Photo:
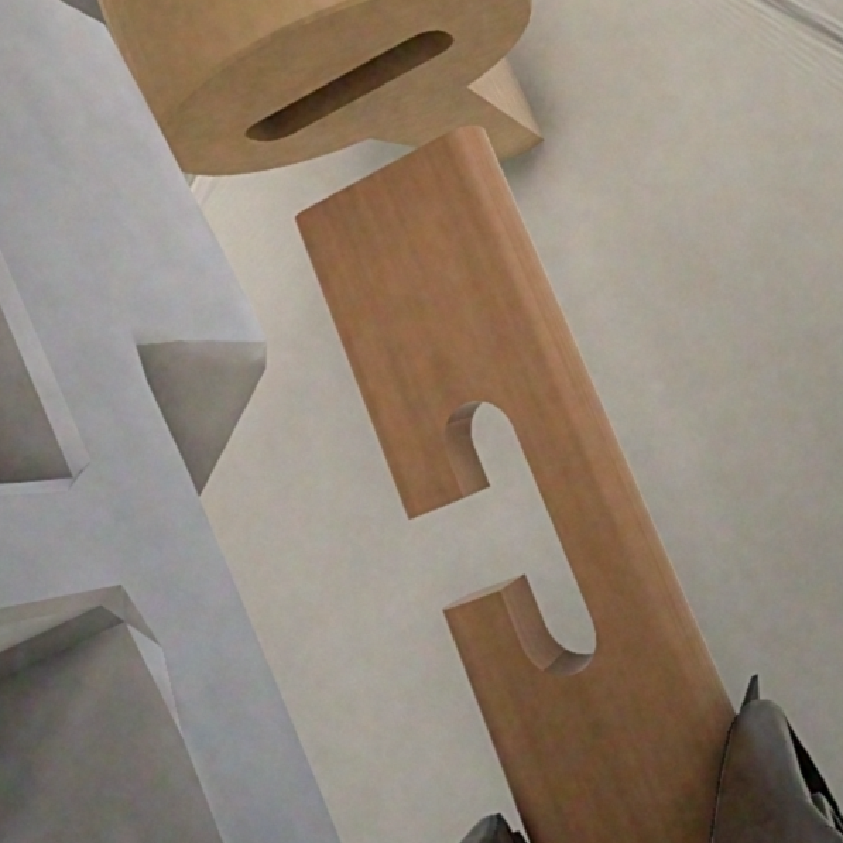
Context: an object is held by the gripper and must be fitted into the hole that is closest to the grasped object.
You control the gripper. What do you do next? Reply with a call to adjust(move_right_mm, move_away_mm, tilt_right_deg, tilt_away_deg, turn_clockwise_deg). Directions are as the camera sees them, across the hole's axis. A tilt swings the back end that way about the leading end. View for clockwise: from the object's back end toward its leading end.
adjust(-0.3, -0.4, 1, 1, 4)

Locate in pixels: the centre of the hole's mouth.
(348, 88)

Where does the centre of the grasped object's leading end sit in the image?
(387, 175)

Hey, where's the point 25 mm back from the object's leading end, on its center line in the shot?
(461, 357)

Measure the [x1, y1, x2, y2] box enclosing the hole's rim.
[244, 31, 452, 141]

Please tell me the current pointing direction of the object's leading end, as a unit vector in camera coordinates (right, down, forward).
[-0.37, -0.90, 0.25]

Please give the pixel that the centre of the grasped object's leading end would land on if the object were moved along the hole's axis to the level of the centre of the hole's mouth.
(351, 88)

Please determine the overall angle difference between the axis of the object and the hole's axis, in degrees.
1.1
